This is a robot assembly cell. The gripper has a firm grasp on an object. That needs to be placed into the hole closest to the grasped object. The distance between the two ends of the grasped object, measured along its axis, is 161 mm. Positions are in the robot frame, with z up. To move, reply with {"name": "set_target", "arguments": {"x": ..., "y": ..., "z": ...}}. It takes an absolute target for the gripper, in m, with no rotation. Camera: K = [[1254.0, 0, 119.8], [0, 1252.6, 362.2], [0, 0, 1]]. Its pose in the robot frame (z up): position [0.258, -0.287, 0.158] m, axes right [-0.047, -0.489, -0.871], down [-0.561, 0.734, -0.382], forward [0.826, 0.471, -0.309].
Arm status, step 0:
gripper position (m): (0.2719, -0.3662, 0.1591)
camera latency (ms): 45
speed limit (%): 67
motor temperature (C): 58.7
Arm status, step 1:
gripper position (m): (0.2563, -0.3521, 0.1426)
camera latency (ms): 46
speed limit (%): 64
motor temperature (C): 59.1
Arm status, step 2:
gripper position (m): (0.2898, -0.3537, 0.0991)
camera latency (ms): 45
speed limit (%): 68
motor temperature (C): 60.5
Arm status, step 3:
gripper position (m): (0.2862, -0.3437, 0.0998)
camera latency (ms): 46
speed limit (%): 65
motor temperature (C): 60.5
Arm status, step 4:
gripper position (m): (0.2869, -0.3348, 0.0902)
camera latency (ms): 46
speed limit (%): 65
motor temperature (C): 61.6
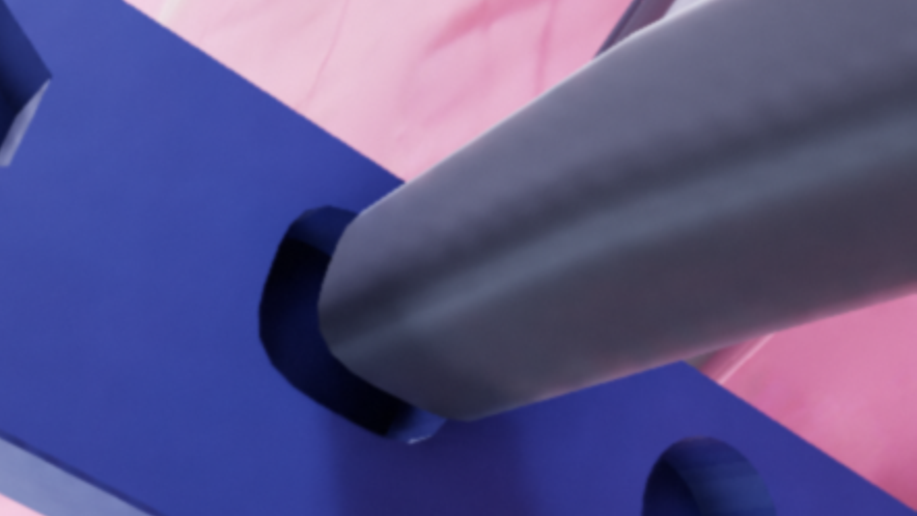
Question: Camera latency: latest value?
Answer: 46 ms
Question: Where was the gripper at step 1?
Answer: (0.2563, -0.3521, 0.1426)
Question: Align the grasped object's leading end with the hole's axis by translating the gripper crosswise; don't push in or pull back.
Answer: {"name": "set_target", "arguments": {"x": 0.2854, "y": -0.3335, "z": 0.0944}}
